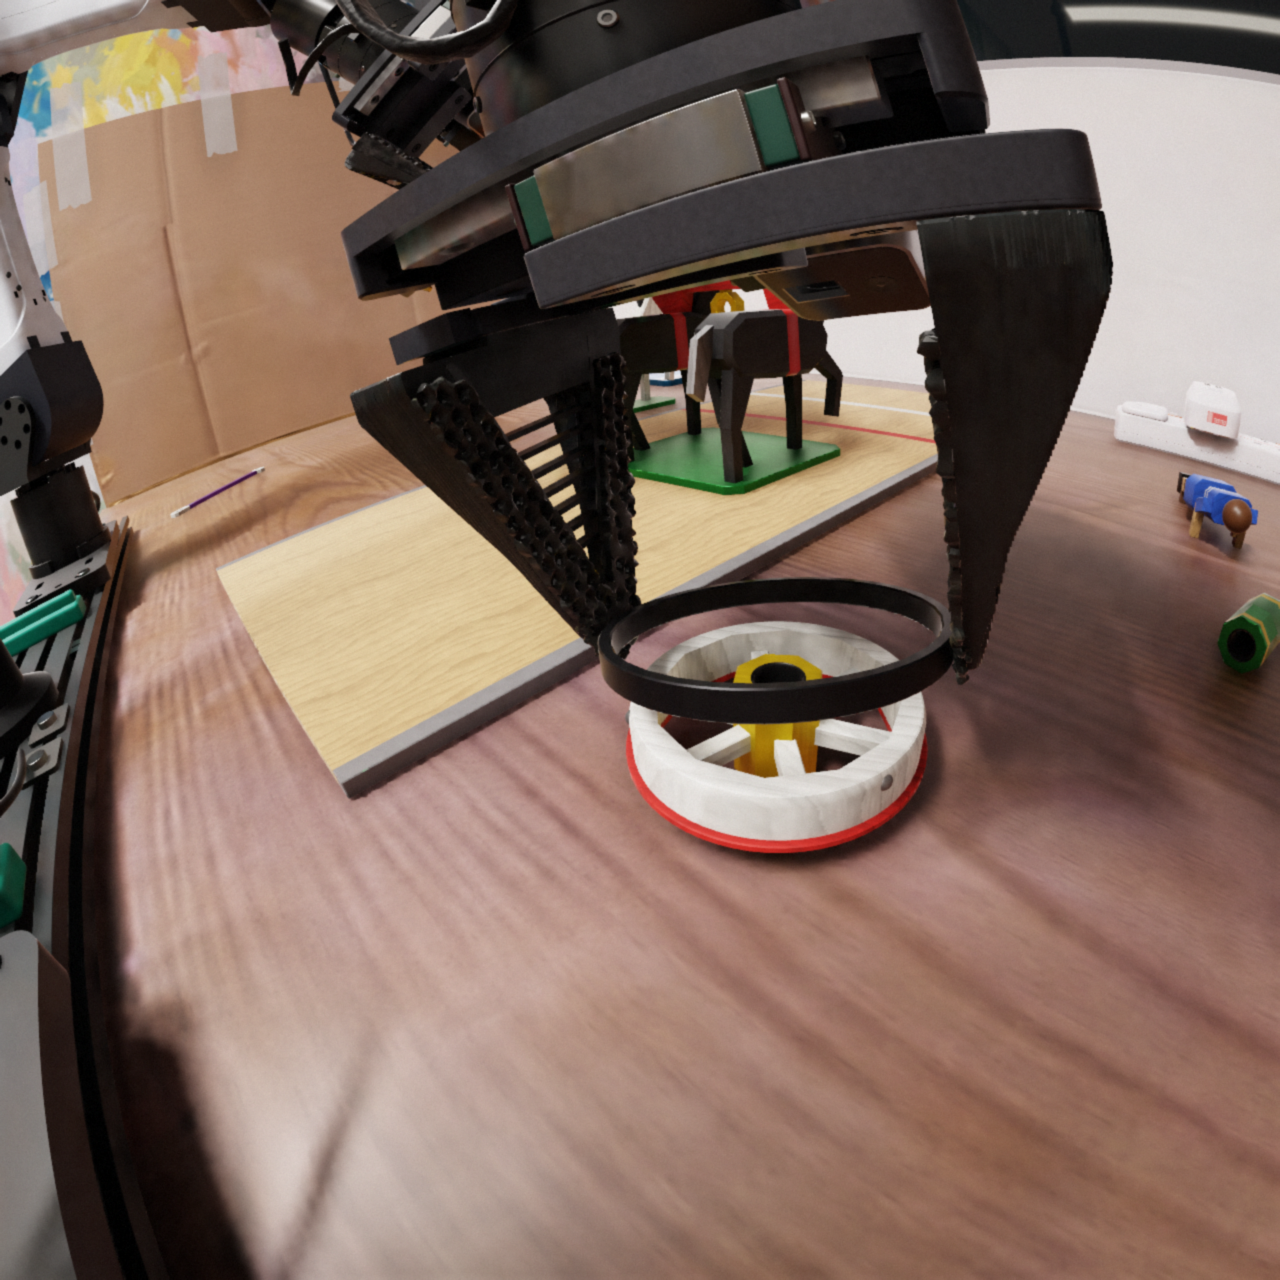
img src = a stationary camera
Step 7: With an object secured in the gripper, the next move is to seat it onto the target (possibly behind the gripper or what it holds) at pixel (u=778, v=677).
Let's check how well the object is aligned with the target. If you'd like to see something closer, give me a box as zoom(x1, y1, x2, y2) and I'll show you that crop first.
zoom(500, 370, 1080, 950)
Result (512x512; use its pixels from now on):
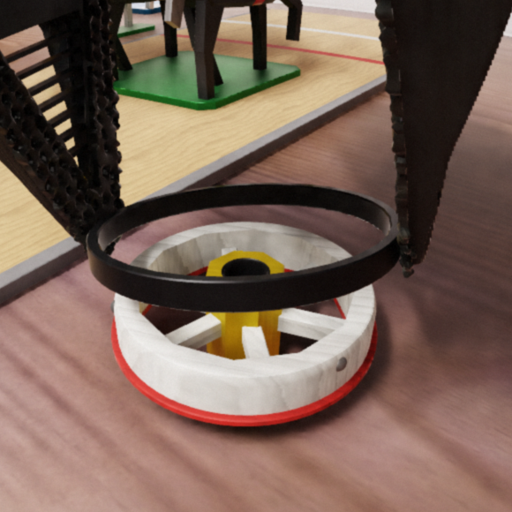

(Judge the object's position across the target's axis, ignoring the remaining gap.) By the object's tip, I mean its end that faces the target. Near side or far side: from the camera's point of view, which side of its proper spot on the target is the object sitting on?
Near side

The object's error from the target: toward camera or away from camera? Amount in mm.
Toward camera, 2.2 mm.

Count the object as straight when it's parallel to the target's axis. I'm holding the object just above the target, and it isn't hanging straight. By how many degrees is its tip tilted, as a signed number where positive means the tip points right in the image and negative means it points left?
3°

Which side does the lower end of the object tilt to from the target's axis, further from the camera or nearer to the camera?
Nearer

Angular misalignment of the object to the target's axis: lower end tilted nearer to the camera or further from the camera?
Nearer

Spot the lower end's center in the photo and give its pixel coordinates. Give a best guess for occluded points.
(244, 244)

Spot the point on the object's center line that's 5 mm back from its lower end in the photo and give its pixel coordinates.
(243, 223)

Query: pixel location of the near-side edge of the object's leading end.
(241, 313)

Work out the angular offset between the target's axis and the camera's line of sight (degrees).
56°

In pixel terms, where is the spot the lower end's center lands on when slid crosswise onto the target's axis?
(245, 239)

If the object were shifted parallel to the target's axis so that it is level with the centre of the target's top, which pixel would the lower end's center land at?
(244, 276)

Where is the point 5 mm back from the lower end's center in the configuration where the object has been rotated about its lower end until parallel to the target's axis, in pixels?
(244, 225)

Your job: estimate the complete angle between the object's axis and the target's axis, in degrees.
12°

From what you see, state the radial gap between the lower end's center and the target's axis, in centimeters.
0.22 cm
